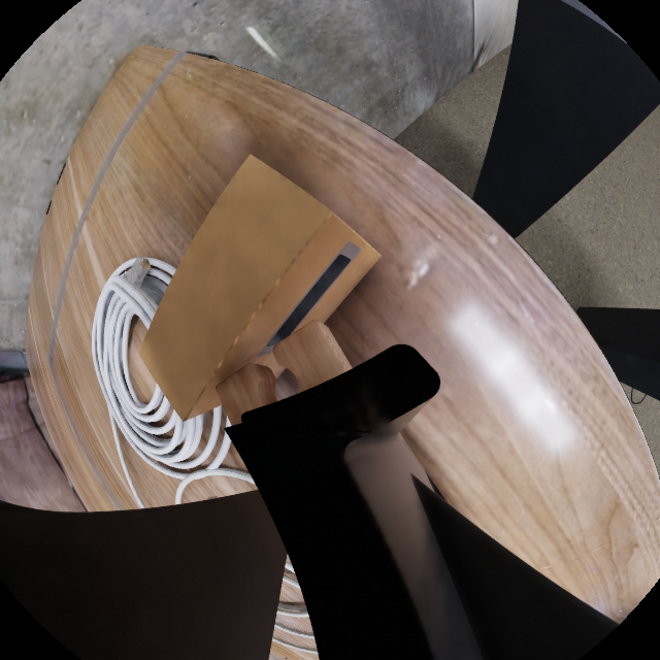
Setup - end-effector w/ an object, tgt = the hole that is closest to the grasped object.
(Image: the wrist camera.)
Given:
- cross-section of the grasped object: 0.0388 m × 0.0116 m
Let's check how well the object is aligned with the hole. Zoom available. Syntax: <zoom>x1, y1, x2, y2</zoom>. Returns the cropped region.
<zoom>160, 200, 440, 480</zoom>
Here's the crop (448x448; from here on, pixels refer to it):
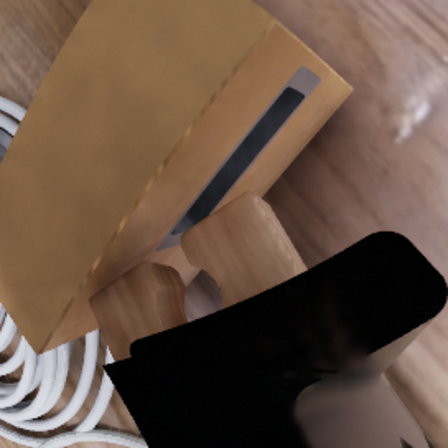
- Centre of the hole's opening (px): (237, 165)
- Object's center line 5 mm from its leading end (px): (186, 273)
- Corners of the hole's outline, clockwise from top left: (287, 85), (306, 95), (197, 228), (168, 235)
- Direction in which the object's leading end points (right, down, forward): [-0.48, -0.81, 0.32]
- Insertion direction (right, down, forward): [-0.70, -0.69, 0.20]
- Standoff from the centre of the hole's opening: 5.8 mm
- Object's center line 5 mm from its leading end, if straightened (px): (192, 269)
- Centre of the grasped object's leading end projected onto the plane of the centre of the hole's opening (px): (155, 229)
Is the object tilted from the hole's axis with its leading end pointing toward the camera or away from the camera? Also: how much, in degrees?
Away, 6 degrees
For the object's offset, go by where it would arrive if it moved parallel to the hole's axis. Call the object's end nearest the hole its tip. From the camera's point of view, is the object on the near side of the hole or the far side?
The near side.
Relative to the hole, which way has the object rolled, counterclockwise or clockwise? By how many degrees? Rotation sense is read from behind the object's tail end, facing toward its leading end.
Clockwise, 14 degrees
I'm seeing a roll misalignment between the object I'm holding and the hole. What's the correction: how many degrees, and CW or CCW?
14° CCW
